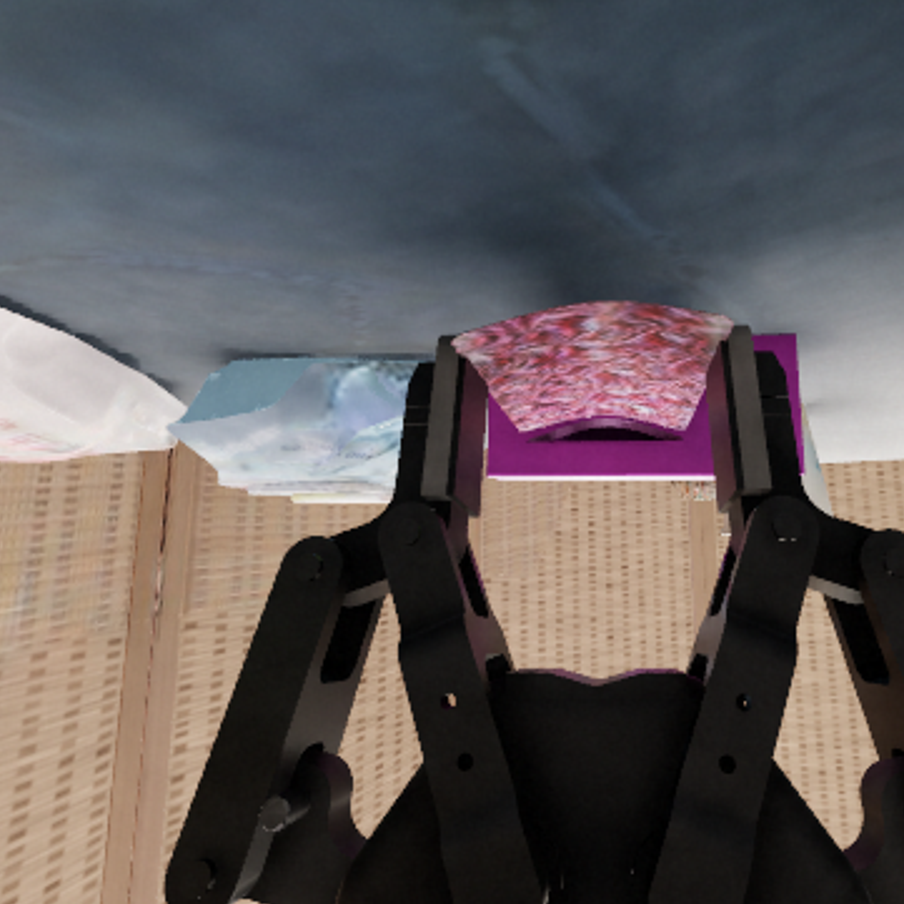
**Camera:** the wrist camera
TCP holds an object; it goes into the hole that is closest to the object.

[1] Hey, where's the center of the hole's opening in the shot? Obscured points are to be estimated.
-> [604, 429]
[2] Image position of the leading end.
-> [602, 423]
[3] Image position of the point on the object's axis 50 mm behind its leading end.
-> [596, 376]
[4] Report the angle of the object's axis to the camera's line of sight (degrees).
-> 14°
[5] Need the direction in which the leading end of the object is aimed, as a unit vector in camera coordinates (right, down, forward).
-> [0.07, 0.26, 0.96]
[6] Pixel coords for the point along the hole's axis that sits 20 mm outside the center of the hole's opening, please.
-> [603, 422]
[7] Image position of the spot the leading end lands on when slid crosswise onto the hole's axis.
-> [603, 422]
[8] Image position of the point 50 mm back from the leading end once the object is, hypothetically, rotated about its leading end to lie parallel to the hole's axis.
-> [598, 395]
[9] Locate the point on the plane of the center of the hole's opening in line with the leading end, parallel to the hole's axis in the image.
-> [603, 430]
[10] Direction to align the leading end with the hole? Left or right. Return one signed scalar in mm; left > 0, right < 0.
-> -0.4
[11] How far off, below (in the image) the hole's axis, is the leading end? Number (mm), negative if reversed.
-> 0.2
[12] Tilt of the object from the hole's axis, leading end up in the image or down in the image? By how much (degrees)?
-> Down, 6°
